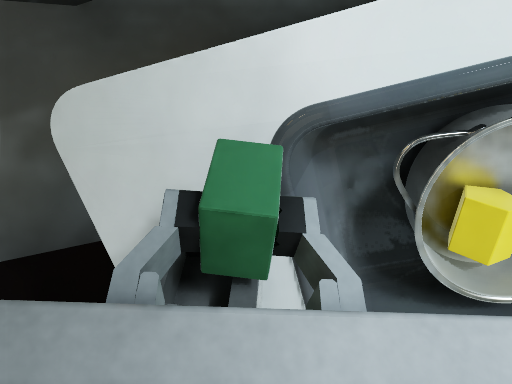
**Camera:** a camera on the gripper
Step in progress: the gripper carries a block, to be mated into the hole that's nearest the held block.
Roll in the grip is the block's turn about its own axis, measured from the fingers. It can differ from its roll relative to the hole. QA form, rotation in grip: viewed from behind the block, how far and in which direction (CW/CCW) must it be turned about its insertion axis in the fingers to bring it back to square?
6.4° CCW
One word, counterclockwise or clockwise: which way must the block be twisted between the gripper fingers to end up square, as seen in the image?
counterclockwise
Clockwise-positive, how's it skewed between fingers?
+6.4°
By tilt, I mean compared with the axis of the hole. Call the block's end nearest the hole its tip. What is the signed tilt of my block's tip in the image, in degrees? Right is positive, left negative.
-3.0°
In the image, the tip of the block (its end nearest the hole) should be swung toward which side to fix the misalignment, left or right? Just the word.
right
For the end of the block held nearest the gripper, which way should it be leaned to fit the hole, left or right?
left
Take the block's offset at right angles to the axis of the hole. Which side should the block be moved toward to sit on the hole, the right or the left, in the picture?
left
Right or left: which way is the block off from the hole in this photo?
It's off to the right.
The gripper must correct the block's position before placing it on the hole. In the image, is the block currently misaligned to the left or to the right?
To the right
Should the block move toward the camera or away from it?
toward
